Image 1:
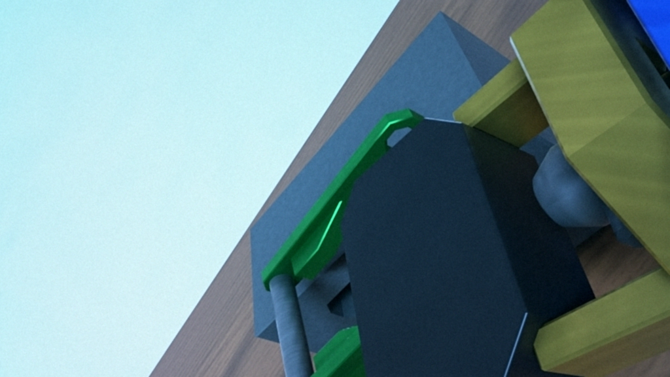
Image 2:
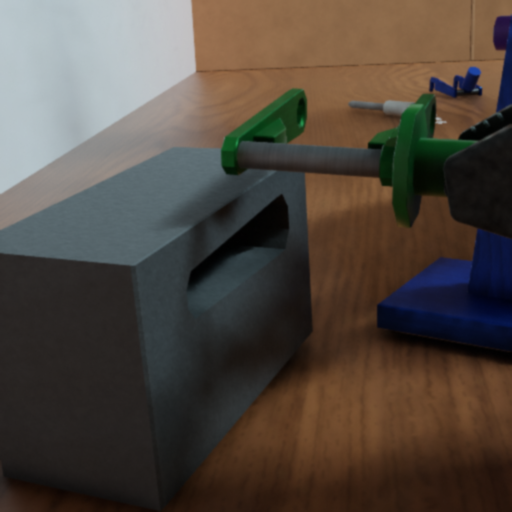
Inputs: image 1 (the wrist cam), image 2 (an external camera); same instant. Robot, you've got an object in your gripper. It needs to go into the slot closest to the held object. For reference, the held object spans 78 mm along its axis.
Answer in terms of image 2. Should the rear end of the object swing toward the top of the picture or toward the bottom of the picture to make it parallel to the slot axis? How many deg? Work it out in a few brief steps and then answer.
Leading end at x=262, y=130
50 mm back along its center line: x=436, y=140
If it were straight, that would be at x=434, y=134
The difference has a component of 4.7 px toward the bottom of the picture
At about 3.74 px/mm, that's 4.7 / 3.74 = 1.3 mm
Its rear end leans asin(1.3 / 50) = 1° that way, so its leading end points toward the top of the picture
Final answer: up, 1°

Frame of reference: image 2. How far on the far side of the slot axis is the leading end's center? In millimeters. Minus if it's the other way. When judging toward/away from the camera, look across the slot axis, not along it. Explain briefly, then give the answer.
Image 2: leading end at x=262, y=130, slot at x=244, y=253
Image 1: leading end at x=336, y=205, slot at x=406, y=253
Let g be the gap along the axis, d the offset away from image 2's camera, and s the offset downward in image 2
s ≈ -36.3 mm
In image 2 it looks 2.3 mm out along the axis: 0.91 g + 0.41 d + 0.03 s = 2.3
In image 1 it looks -14.2 mm across the axis (right is positive): 0.93 d + 0.36 s = -14.2
Solving: g = 4.3 mm, d = -1.2 mm
Final answer: -1.2

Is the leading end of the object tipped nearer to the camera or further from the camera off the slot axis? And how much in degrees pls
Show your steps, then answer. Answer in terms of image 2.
If it were straight, the object would be seen about 67° from end-on
It's seen about 72° from end-on
Its rear end leans 72 - 67 = 5° further from the camera, so its leading end points nearer to the camera
Final answer: nearer, 5°
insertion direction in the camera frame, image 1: [-0.13, -0.69, 0.72]
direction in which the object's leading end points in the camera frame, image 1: [-0.22, -0.65, 0.73]
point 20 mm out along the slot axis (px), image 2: x=307, y=259
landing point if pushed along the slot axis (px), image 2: x=249, y=129
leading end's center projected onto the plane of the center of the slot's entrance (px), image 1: x=334, y=194
